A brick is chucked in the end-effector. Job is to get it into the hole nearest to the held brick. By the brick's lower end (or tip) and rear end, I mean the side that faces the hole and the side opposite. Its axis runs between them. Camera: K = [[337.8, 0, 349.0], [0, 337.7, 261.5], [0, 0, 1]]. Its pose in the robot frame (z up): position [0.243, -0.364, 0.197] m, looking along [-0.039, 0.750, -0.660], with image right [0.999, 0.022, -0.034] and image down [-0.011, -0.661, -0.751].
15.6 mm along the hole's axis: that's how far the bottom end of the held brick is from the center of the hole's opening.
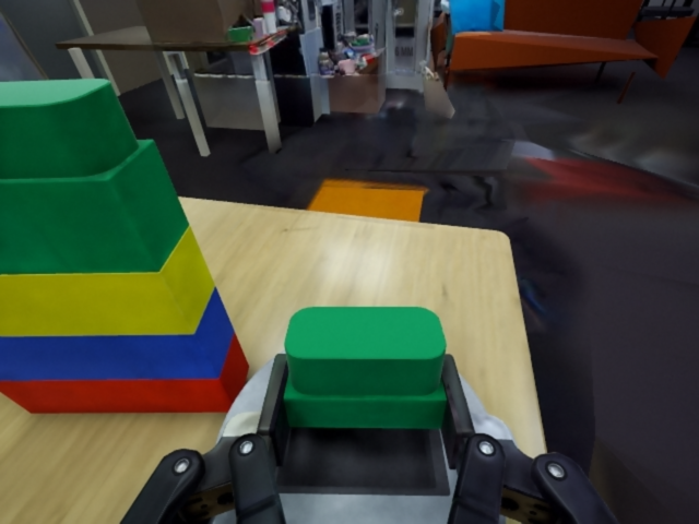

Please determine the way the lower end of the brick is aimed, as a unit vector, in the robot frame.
[0.00, -0.15, -0.99]
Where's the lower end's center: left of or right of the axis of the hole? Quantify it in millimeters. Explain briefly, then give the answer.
Lower end at x=364, y=394, hole at x=355, y=442
Gap along the axis ≈ 15.6 mm
Pushed straight in, it lands at x=364, y=410
Its miss has a component of 9.9 px right
Scale that way ≈ 2.17 px/mm
Offset = 9.9 / 2.17 = 4.6 mm
So: Right, 4.6 mm
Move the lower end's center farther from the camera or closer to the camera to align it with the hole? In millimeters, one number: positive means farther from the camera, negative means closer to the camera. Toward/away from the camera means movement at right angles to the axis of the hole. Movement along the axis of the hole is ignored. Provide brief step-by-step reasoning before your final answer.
Lower end at x=364, y=394, hole at x=355, y=442
Gap along the axis ≈ 15.6 mm
Pushed straight in, it lands at x=364, y=410
Its miss has a component of 31.7 px farther from the camera
Scale that way ≈ 2.23 px/mm
Offset = 31.7 / 2.23 = 14.2 mm
So: -14.2
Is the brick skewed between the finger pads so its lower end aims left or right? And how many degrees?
0 degrees
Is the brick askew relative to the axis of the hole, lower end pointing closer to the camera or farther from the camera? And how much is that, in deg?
Closer, 9 degrees
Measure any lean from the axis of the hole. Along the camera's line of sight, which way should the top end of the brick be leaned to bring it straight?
Toward the camera
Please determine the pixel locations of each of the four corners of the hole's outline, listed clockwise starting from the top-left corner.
x=288, y=405, x=424, y=405, x=436, y=488, x=275, y=485
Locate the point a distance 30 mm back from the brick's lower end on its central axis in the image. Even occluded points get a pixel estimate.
x=364, y=347
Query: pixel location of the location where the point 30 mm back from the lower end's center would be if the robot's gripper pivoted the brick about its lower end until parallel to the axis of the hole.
x=364, y=356
